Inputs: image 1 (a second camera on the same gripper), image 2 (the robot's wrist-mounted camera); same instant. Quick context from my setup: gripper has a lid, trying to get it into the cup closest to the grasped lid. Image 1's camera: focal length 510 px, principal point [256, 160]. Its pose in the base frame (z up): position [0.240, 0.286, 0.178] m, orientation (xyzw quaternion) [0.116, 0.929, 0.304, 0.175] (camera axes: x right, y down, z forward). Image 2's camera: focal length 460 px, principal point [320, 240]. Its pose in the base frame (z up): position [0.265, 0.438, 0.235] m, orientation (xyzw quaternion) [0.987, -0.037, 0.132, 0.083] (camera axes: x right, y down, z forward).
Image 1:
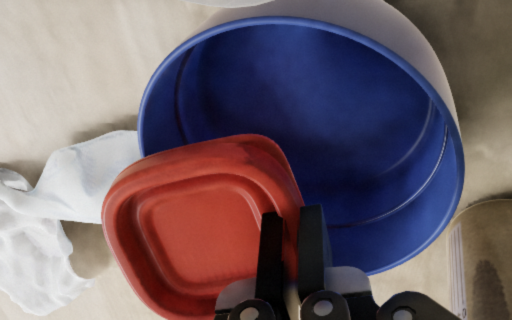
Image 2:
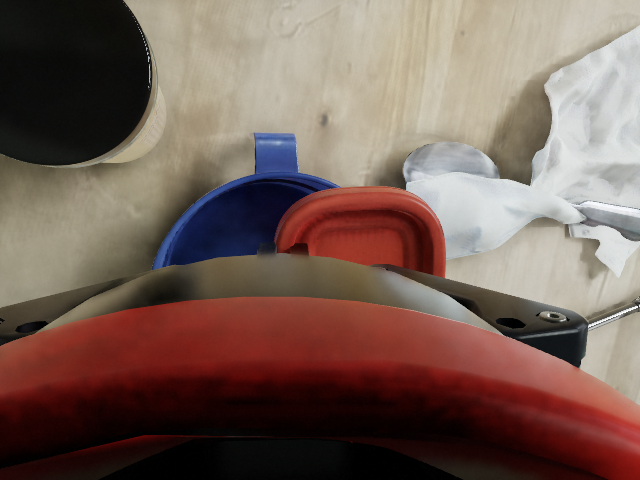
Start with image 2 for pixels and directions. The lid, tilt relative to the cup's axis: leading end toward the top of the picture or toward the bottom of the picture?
up
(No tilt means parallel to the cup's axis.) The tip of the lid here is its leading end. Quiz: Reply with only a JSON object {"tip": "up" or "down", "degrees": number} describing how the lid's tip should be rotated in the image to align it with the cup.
{"tip": "down", "degrees": 8}
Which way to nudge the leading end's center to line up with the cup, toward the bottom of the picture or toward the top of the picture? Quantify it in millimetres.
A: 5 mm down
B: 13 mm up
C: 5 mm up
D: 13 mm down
D
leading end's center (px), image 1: [214, 228]
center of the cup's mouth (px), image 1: [288, 173]
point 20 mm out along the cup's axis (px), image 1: [274, 215]
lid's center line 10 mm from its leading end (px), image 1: [209, 245]
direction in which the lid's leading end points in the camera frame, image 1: [0.11, -0.46, 0.88]
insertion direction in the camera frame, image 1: [0.25, -0.61, 0.75]
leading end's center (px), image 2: [354, 272]
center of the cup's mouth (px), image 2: [282, 300]
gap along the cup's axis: 12 mm
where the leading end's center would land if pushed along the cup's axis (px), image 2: [345, 266]
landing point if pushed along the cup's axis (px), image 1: [224, 205]
